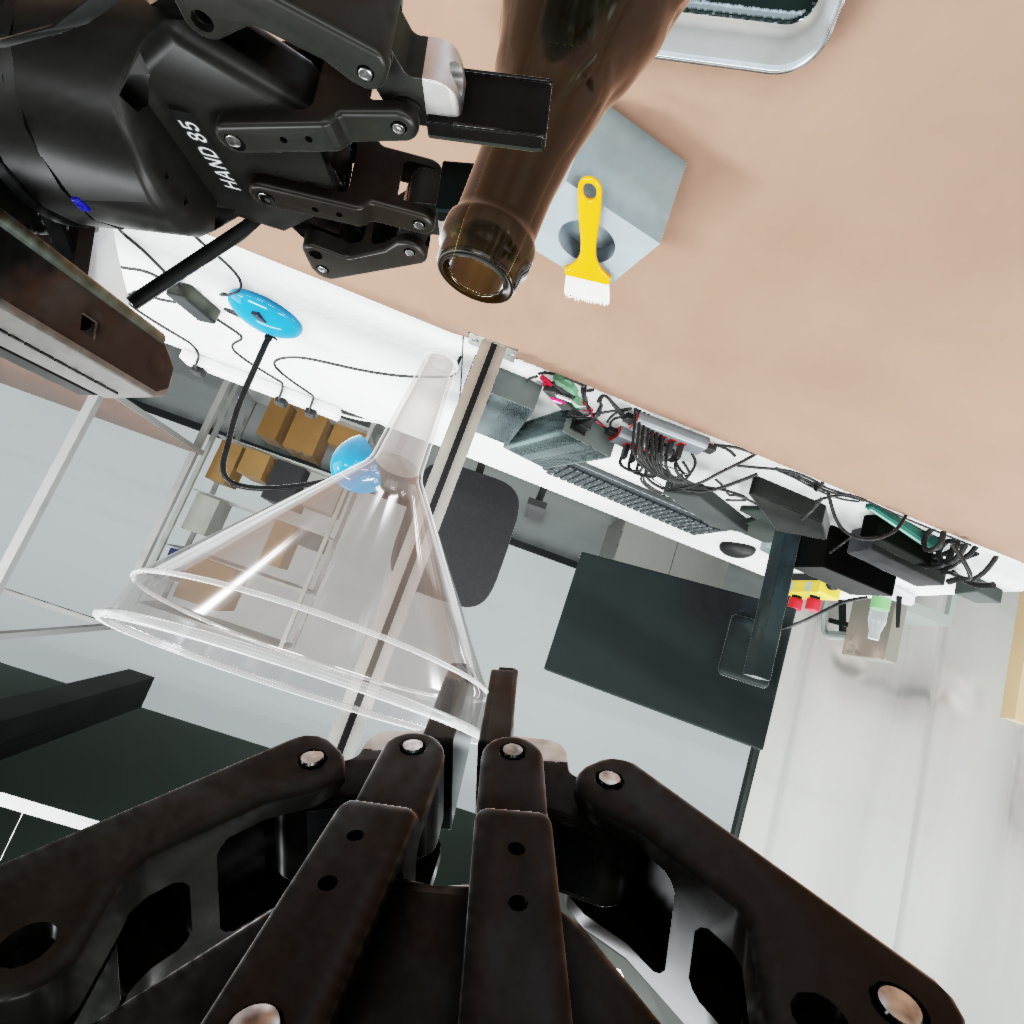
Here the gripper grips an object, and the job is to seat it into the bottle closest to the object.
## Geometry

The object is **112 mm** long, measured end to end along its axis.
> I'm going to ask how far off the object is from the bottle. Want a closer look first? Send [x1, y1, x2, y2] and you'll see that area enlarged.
[310, 190, 600, 480]
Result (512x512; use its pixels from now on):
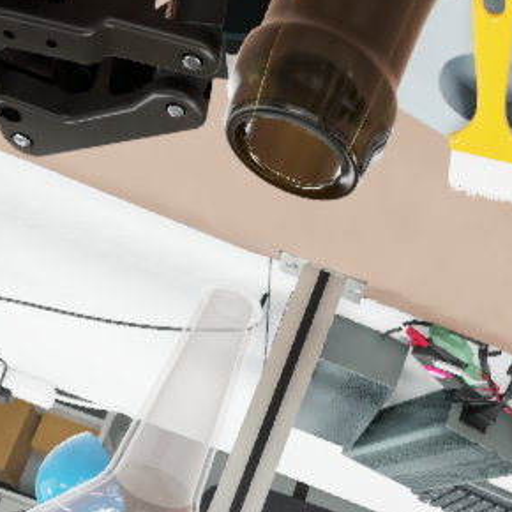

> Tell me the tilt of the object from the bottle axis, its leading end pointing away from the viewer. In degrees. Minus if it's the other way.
14

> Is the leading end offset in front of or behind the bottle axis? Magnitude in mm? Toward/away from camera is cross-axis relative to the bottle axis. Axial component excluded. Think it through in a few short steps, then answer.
Leading end at x=232, y=301, bottle at x=291, y=155
Gap along the axis ≈ 31.3 mm
Pushed straight in, it lands at x=287, y=162
Its miss has a component of 8.1 px away from the viewer
Scale that way ≈ 2.73 px/mm
Offset = 8.1 / 2.73 = 3.0 mm
Answer: 3.0 mm behind
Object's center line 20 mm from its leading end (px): x=197, y=383
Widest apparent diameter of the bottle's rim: 106 px
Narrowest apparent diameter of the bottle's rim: 55 px
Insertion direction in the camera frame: [0.32, -0.93, 0.19]
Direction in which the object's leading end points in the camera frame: [0.27, -0.86, 0.42]
